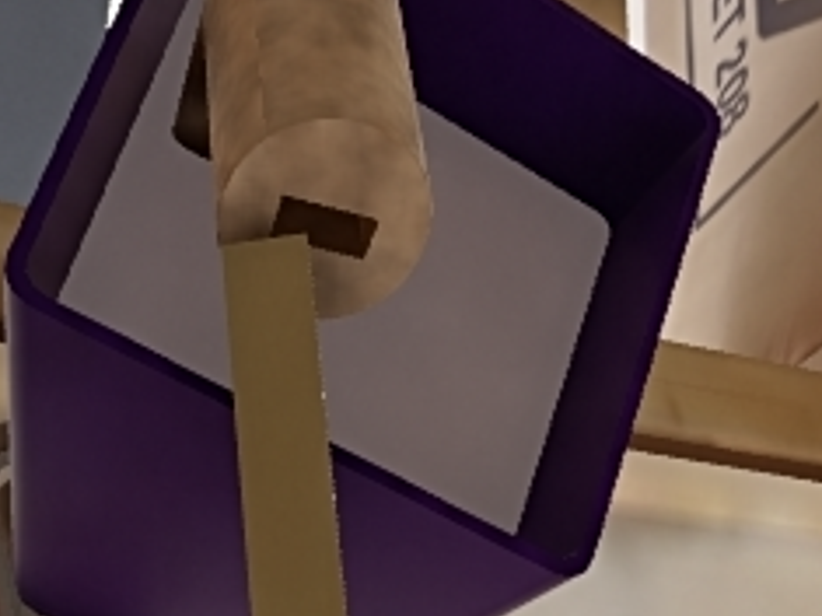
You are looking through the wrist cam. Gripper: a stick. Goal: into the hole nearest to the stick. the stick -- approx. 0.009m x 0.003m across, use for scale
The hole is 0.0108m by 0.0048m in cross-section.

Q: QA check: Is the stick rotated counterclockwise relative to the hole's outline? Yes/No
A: Yes

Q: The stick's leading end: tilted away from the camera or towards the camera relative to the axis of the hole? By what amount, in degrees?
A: 9.6° towards

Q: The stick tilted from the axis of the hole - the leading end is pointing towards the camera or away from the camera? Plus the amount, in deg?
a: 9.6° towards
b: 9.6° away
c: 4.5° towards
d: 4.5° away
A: a
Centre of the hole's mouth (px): [324, 228]
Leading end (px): [265, 250]
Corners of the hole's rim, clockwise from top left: [282, 194], [380, 219], [364, 260], [269, 236]
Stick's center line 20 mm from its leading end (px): [281, 416]
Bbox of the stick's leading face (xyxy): [221, 232, 309, 267]
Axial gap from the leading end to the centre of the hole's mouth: 0.24 cm
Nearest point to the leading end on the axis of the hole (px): [326, 243]
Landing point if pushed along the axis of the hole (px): [264, 234]
